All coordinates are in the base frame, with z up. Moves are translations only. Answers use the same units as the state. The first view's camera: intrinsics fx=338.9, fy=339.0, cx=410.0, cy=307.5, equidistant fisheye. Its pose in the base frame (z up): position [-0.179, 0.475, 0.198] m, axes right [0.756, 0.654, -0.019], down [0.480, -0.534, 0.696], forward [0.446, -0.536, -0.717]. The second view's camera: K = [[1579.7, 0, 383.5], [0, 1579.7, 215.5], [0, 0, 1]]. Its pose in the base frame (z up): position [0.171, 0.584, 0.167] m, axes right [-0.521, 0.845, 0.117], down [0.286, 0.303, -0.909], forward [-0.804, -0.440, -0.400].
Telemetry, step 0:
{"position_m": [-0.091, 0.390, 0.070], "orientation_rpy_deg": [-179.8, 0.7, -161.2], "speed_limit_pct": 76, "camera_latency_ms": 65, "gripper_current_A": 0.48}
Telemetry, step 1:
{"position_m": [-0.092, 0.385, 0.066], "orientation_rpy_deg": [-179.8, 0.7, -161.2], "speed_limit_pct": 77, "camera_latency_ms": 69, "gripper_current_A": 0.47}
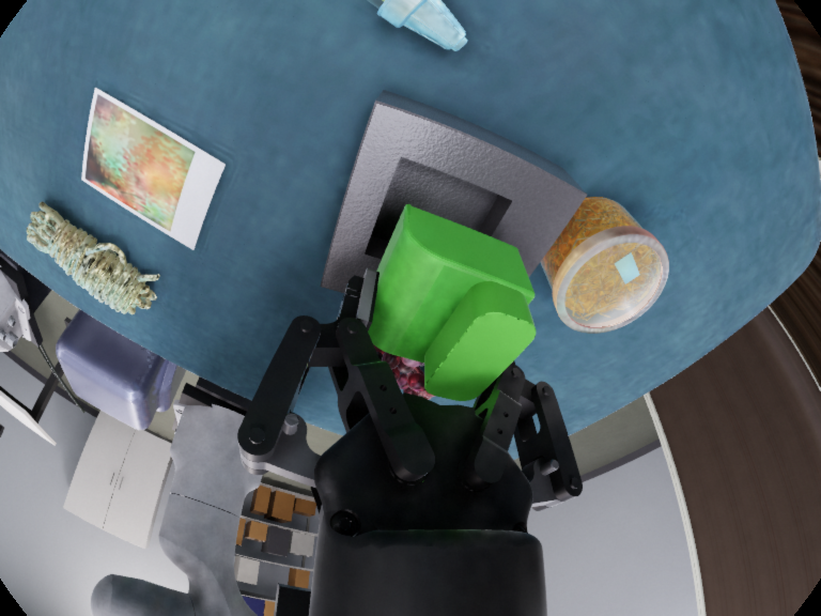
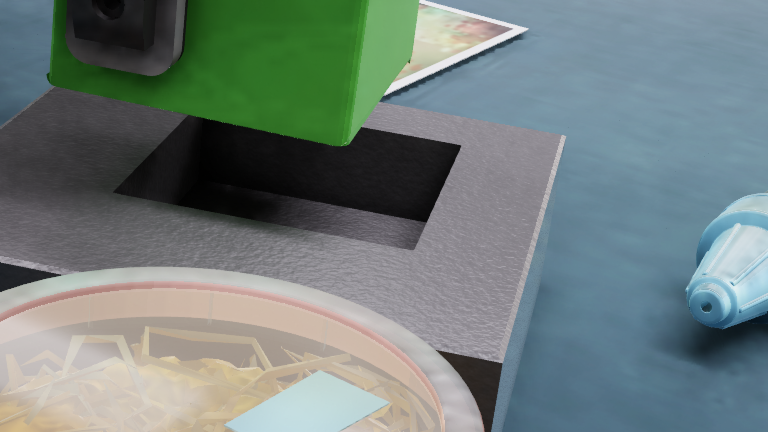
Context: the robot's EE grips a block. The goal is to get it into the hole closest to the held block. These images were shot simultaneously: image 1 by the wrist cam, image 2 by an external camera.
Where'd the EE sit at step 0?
[-0.091, 0.390, 0.070]
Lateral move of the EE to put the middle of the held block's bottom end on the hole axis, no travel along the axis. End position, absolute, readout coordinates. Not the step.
[-0.103, 0.395, 0.066]
